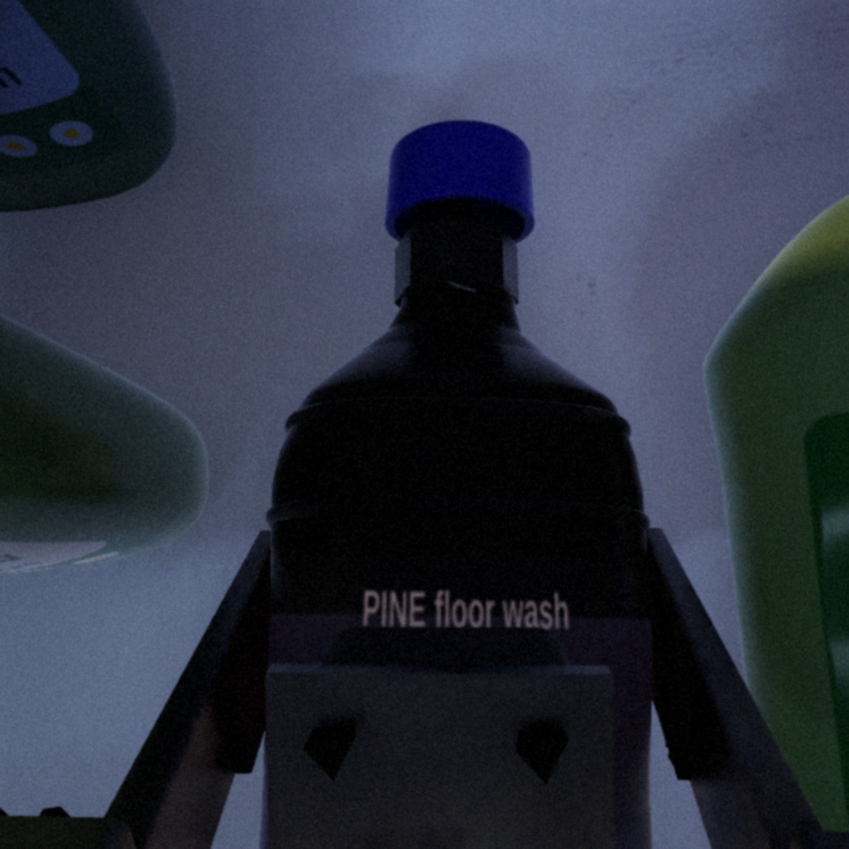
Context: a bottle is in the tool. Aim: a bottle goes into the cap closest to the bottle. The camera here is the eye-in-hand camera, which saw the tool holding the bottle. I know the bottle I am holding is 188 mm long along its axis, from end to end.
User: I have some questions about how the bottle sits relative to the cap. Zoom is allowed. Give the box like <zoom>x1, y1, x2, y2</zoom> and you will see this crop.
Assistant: <zoom>140, 40, 670, 570</zoom>
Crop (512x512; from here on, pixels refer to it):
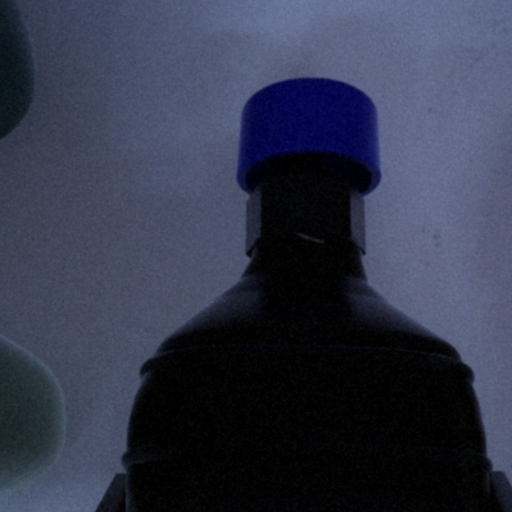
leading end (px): (305, 200)
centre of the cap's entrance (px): (308, 181)
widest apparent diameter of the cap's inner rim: 127 px
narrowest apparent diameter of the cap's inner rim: 51 px
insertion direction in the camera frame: [0.02, -0.99, 0.14]
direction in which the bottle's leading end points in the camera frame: [0.01, -0.96, 0.27]
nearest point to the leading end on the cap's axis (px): (308, 191)
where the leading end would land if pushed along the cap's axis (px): (305, 190)

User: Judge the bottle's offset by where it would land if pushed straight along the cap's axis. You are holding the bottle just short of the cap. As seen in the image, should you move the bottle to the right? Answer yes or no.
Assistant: Yes

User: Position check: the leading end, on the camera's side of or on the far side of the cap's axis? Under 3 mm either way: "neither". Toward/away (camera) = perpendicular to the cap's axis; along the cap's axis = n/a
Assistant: far side

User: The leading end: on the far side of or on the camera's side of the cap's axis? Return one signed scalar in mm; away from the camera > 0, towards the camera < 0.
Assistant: 5

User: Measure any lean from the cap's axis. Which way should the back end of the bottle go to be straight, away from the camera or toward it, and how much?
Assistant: Away from the camera, 7 degrees.

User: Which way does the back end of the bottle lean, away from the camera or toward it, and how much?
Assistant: Toward the camera, 7 degrees.

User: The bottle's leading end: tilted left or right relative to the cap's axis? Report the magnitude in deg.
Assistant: 0°
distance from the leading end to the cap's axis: 5 mm
